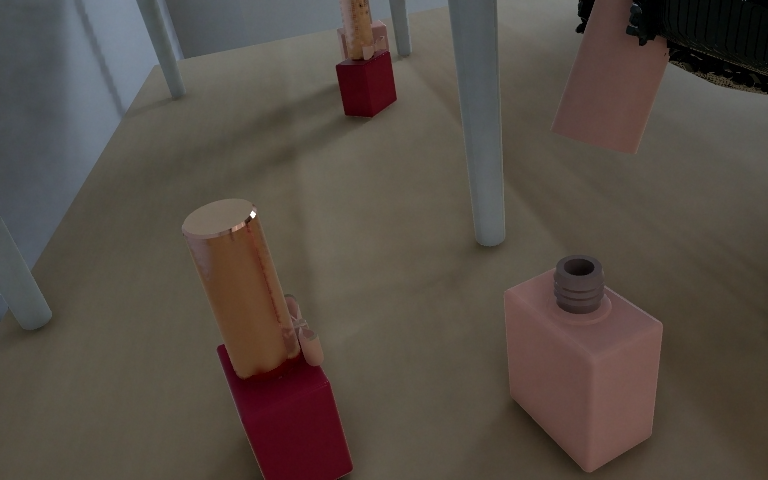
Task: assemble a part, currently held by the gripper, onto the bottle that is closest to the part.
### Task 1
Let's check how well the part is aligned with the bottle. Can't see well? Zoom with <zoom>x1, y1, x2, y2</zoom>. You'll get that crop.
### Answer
<zoom>428, 20, 768, 360</zoom>
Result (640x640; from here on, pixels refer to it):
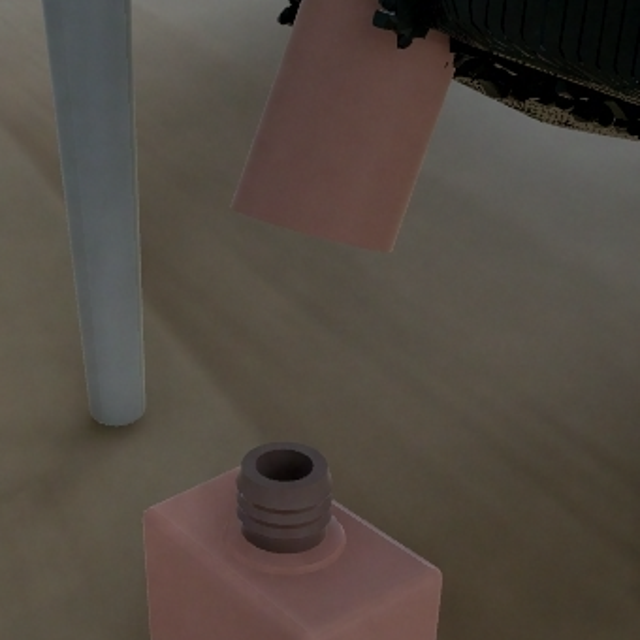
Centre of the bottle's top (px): (284, 464)
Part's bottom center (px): (309, 228)
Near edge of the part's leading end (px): (319, 237)
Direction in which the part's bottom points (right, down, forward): [-0.23, 0.92, 0.30]
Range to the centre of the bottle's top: 14.6 cm
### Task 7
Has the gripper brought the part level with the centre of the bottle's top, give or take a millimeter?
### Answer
No
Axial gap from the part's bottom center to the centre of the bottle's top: 30 mm
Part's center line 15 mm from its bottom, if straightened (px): (312, 90)
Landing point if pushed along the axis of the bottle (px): (303, 461)
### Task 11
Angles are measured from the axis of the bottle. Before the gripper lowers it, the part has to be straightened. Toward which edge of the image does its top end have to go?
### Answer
Left
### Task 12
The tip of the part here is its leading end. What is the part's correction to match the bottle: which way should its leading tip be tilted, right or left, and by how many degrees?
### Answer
Right, 17 degrees
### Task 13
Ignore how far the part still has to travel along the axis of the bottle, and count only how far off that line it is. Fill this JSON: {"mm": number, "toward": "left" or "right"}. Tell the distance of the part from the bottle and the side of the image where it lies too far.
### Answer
{"mm": 2, "toward": "right"}
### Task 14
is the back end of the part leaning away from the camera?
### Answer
yes
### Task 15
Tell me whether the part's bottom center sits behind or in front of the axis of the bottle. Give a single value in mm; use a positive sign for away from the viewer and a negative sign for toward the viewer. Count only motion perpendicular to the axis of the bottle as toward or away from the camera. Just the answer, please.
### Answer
1
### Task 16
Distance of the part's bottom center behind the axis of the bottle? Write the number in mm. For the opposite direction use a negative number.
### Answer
1
